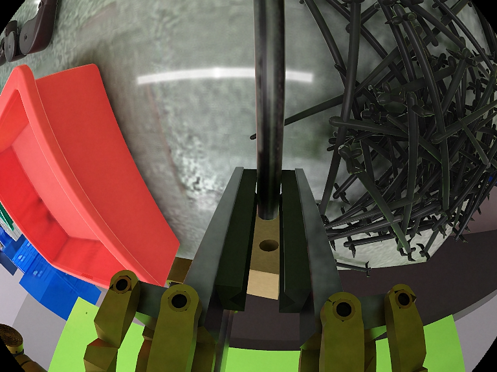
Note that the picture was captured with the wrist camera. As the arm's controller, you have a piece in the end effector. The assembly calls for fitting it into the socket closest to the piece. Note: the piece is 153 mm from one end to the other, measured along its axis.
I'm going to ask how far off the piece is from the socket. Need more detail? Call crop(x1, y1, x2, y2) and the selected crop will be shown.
crop(210, 140, 350, 280)
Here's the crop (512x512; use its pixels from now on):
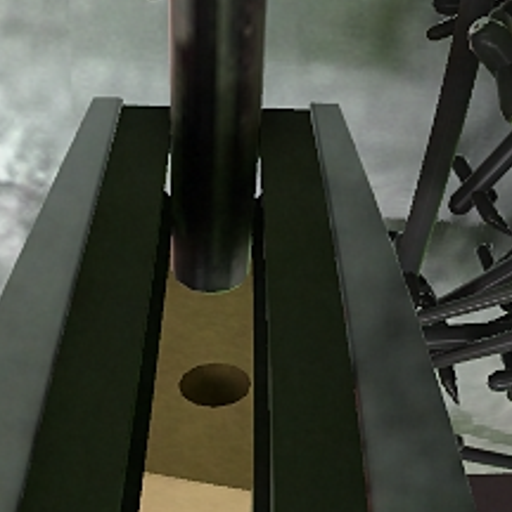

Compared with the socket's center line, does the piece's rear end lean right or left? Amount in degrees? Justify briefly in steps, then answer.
Leading end at (209, 277)
30 mm back along its center line: (215, 122)
If it were straight, that would be at (200, 123)
The difference has a component of 14.9 px right
At about 7.15 px/mm, that's 14.9 / 7.15 = 2.1 mm
Its rear end leans asin(2.1 / 30) = 4° that way, so its leading end points left
Answer: 4° right

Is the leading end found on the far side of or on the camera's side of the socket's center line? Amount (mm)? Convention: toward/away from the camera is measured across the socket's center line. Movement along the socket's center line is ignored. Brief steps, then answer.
Leading end at (209, 277), socket at (214, 384)
Gap along the axis ≈ 34.2 mm
Pushed straight in, it lands at (215, 399)
Its miss has a component of 14.6 px towards the camera
Scale that way ≈ 3.96 px/mm
Offset = 14.6 / 3.96 = 3.7 mm
Answer: 3.7 mm to the camera's side

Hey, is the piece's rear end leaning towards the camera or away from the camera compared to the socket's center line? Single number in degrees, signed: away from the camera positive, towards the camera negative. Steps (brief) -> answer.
If it were straight, the piece would be seen about 46° from end-on
It's seen about 46° from end-on
Its rear end leans 46 - 46 = 0°
Answer: 0

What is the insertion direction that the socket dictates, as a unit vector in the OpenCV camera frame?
[0.10, 0.81, 0.58]

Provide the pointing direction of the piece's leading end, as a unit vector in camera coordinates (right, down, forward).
[0.03, 0.81, 0.58]
